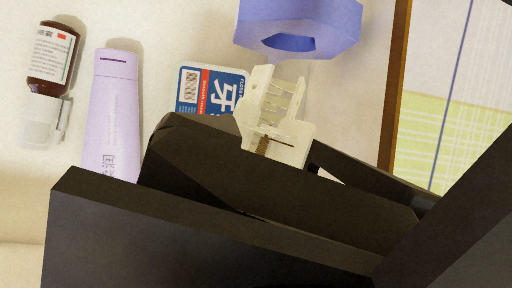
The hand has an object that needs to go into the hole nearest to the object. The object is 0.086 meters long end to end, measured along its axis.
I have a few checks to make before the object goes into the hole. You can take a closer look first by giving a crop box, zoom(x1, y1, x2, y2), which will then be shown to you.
zoom(190, 0, 380, 190)
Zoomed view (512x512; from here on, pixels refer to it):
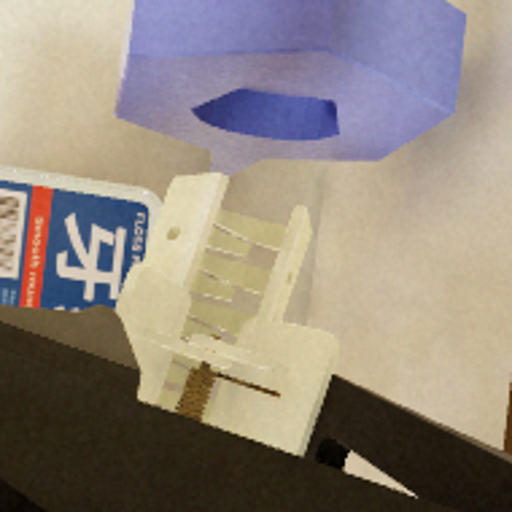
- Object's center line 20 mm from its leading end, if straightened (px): (237, 292)
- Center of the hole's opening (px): (270, 116)
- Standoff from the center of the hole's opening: 20.6 mm
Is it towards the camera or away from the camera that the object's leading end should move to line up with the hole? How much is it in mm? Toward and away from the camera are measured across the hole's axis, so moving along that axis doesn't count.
7.1 mm away
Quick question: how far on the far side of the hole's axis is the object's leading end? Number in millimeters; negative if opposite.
-7.1
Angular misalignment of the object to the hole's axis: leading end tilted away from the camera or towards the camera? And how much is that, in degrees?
1° away
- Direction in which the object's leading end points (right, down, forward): [0.33, -0.94, 0.00]
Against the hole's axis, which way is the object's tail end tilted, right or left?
Left
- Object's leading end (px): (248, 199)
